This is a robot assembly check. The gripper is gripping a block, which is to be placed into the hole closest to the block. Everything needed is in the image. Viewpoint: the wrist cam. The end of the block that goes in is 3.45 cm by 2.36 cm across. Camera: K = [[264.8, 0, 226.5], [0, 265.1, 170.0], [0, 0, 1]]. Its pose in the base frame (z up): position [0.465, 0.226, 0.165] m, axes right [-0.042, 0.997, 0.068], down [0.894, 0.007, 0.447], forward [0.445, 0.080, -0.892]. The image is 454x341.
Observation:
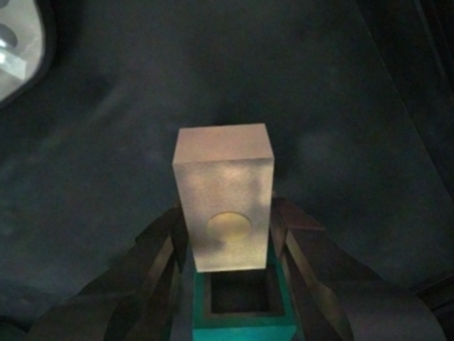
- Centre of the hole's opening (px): (242, 289)
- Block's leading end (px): (230, 250)
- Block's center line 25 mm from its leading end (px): (228, 219)
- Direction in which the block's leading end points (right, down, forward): [0.05, 0.77, 0.64]
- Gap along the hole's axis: 21.4 mm
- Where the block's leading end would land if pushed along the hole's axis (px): (228, 270)
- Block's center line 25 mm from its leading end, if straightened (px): (233, 220)

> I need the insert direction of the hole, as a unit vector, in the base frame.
[0.97, 0.00, -0.24]

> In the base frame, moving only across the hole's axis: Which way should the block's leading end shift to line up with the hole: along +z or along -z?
+z

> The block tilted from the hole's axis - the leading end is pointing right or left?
Right

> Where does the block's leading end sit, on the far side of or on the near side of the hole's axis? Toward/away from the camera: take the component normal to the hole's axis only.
Far side

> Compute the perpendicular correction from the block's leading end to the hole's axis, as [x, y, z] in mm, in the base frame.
[2.7, 7.3, 10.8]
